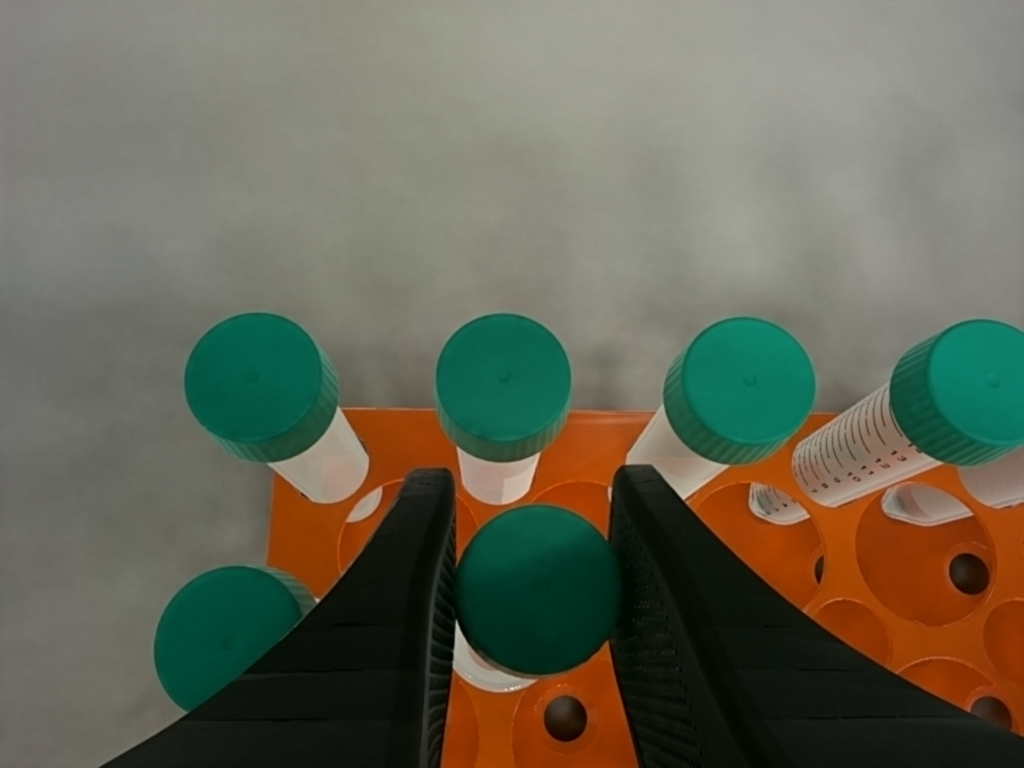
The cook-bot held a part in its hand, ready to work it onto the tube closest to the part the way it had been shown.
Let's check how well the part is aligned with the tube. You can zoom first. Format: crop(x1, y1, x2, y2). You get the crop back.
crop(360, 400, 700, 740)
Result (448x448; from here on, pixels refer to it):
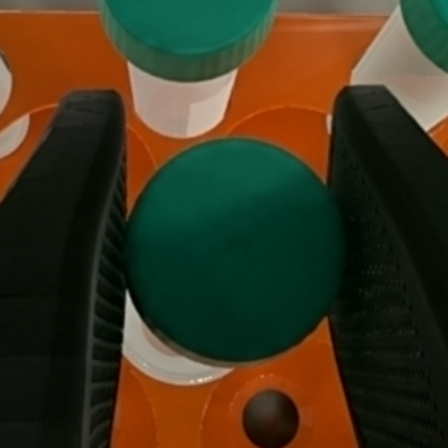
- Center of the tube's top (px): (186, 299)
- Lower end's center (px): (230, 253)
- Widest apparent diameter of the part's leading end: 223 px
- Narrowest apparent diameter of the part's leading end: 215 px
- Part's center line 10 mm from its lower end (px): (236, 246)
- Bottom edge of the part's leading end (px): (231, 368)
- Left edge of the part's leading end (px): (121, 253)
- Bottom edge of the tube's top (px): (186, 385)
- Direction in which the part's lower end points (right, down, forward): [-0.02, 0.29, 0.96]
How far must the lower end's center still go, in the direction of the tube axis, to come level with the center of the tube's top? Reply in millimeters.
Can't tell exactly from nearly end-on: roughly 2 to 15 mm. A look from the side would settle it.
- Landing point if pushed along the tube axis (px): (227, 257)
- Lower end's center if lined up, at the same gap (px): (187, 297)
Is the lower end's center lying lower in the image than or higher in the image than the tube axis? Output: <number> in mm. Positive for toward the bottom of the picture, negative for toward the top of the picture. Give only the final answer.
-4.2
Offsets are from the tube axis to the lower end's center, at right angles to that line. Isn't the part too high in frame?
Yes
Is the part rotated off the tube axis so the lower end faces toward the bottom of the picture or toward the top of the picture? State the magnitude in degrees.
0°
